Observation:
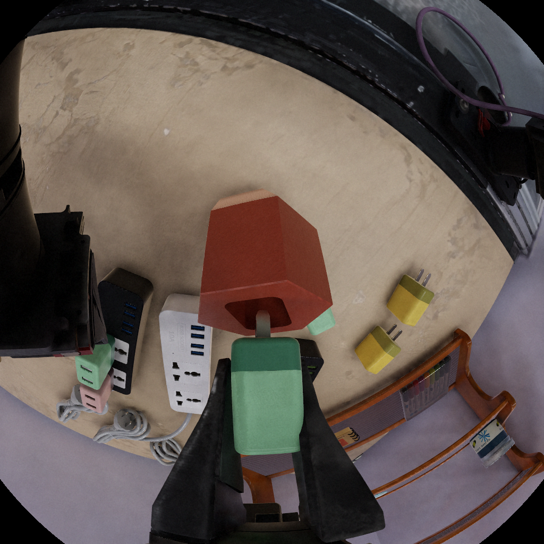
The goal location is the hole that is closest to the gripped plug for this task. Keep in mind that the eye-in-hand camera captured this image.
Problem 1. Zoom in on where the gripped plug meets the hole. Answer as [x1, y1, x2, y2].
[110, 220, 380, 490]
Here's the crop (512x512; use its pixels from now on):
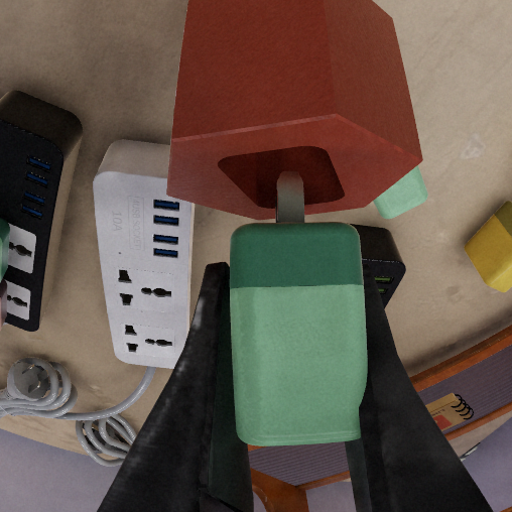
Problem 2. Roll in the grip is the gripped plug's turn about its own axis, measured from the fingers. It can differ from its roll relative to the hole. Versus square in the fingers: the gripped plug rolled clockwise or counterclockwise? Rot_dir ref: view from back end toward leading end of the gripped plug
clockwise
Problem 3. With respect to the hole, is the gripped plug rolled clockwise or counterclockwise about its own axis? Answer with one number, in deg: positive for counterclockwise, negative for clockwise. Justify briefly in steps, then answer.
Across its leading end, its midline runs from (277, 181) to (298, 181)
Matched to the hole, that would run from (278, 182) to (298, 179)
So it's rolled about 18° clockwise
Answer: -18
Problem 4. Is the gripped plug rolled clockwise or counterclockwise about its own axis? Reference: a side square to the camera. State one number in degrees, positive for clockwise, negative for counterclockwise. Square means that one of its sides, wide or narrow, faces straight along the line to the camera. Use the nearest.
4
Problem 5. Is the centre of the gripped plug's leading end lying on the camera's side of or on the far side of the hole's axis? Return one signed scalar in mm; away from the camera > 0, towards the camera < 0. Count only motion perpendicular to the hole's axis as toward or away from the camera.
-8.4
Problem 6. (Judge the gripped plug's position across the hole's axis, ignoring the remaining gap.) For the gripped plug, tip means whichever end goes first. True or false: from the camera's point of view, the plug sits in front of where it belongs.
True
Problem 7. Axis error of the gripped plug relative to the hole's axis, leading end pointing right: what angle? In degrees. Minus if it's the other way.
1
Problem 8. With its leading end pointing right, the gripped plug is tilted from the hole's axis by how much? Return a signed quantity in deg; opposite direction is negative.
1
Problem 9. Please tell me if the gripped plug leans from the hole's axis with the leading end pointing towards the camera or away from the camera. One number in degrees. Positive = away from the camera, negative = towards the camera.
-1
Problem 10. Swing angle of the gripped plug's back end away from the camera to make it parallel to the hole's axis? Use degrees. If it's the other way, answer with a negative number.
-1
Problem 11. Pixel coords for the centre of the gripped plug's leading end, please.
(288, 181)
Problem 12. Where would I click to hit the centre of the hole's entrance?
(287, 182)
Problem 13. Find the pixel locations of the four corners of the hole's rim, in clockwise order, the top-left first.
(209, 158), (323, 142), (347, 199), (261, 210)
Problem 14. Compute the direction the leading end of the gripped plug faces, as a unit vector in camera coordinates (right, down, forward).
[-0.05, -0.86, 0.52]
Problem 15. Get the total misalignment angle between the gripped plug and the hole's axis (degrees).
1°
